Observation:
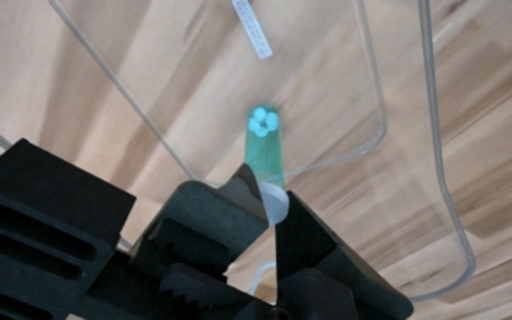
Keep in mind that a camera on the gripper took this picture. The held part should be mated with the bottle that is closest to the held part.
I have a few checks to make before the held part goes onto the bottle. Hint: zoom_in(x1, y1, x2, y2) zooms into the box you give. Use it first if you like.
zoom_in(210, 150, 310, 250)
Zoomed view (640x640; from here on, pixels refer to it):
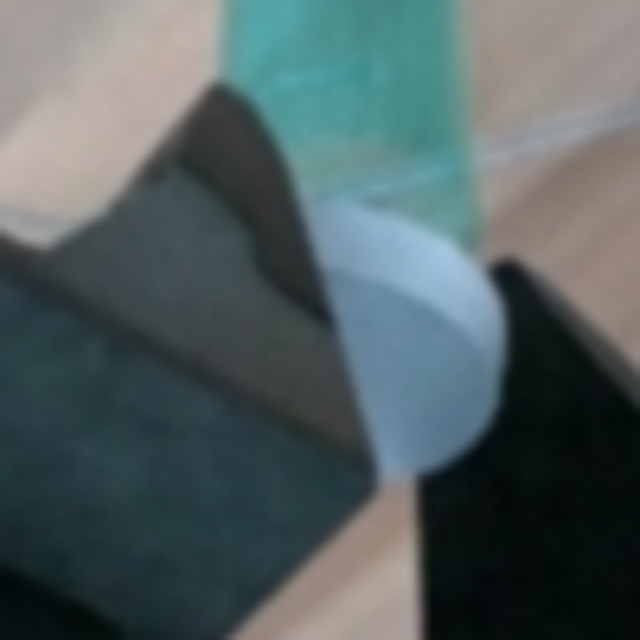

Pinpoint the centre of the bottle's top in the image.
(344, 230)

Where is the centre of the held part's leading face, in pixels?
(337, 314)

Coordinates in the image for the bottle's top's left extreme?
(205, 231)

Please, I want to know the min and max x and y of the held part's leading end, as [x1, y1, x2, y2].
[172, 198, 506, 419]

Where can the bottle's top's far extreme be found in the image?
(345, 320)

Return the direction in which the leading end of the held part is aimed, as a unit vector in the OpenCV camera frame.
[0.15, -0.68, 0.72]

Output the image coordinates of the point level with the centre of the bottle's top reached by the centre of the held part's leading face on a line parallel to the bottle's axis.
(337, 209)

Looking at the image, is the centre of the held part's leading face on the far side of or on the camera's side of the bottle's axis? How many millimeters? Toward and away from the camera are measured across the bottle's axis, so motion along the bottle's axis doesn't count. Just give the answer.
2.6 mm to the camera's side

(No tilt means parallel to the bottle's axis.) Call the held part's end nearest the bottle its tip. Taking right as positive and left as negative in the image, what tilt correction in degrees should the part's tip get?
-8°

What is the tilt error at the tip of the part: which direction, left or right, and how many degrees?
Right, 8°

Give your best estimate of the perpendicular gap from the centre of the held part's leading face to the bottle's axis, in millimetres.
2.7
